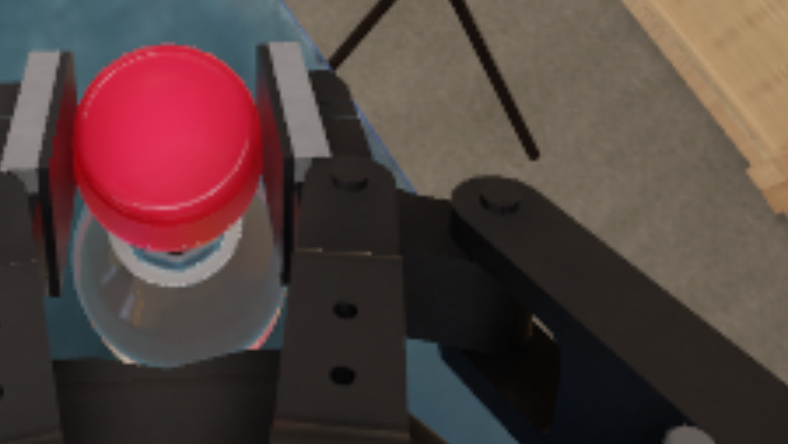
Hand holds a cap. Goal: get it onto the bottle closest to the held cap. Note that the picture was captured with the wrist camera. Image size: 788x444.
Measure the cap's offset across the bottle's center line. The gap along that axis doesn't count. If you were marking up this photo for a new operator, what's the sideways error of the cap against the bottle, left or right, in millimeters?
Right, 1.4 mm
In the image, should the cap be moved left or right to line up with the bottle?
Left
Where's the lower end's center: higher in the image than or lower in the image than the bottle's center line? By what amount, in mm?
Lower, 3.5 mm
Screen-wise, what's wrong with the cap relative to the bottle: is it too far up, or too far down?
It's too far down on the screen.
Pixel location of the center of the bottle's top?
[172, 201]
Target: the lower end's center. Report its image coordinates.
[168, 158]
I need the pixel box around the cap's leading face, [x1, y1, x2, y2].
[76, 70, 261, 252]
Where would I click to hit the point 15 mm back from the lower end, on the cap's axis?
[166, 132]
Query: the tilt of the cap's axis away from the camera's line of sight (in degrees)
15.4 deg
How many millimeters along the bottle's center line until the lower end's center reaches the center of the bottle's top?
Hard to tell from nearly end-on: roughly 37 to 62 mm. A look from the side would settle it.
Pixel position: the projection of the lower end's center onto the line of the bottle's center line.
[161, 137]
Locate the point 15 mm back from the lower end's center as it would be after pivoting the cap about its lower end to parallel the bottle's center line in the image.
[165, 135]
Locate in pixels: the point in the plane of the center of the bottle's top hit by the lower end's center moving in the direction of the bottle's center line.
[178, 217]
